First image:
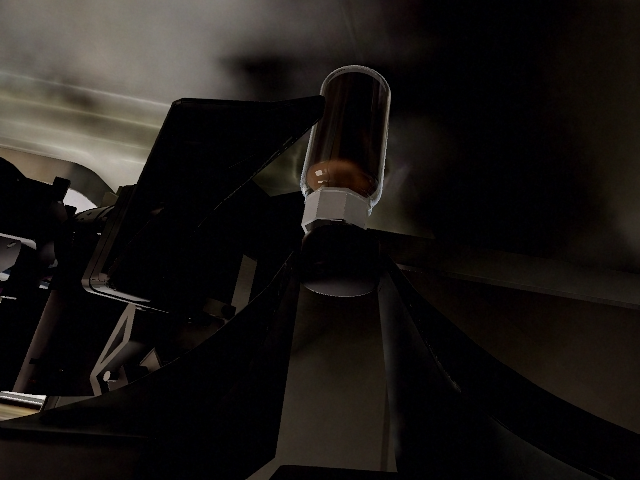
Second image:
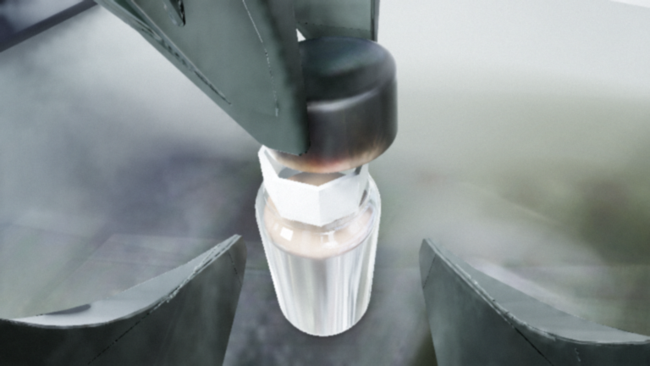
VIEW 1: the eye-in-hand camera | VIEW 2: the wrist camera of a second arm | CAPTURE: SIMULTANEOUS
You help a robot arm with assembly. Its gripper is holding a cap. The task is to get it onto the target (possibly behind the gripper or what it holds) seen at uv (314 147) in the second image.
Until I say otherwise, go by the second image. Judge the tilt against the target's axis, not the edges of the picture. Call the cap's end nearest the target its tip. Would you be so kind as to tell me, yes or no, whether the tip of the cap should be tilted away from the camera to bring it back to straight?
Yes

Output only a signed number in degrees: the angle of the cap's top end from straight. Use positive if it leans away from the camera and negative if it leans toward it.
7

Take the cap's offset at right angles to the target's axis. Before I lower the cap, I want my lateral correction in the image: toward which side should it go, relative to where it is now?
The left.

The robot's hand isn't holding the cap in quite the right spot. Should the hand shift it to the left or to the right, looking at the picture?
It should shift it to the left.

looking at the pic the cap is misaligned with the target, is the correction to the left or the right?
to the left

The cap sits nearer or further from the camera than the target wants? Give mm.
Further, 2.2 mm.

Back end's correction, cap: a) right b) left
a

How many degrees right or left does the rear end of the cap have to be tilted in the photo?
5° right.
